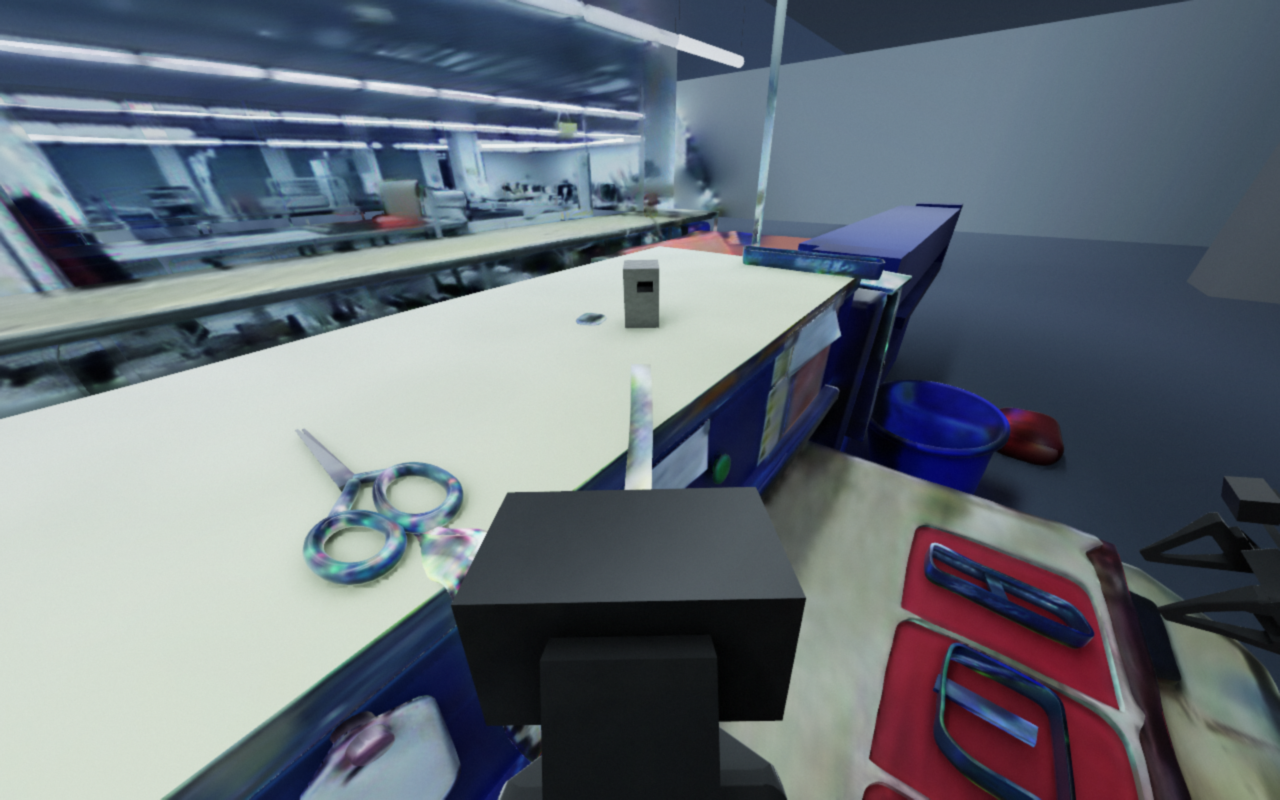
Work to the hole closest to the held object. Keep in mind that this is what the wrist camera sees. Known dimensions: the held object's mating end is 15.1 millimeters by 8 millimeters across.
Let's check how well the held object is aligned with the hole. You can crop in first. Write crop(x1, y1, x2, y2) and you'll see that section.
crop(570, 250, 740, 420)
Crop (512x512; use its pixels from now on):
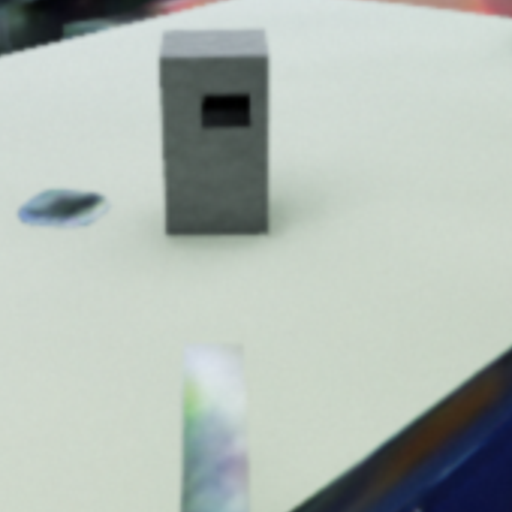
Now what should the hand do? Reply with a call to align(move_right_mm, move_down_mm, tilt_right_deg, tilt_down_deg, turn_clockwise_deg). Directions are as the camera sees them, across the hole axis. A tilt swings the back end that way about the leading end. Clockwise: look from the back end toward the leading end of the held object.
align(5.4, -4.8, -1, -15, -6)
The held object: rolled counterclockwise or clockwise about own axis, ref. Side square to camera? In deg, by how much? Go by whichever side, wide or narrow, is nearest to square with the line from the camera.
6° clockwise
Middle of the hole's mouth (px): (226, 111)
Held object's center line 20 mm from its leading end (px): (213, 408)
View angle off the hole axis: 14°
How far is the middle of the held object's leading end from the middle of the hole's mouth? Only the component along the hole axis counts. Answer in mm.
Can't tell exactly from nearly end-on: probably 179 to 231 mm. A side view would help.
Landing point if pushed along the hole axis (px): (213, 123)
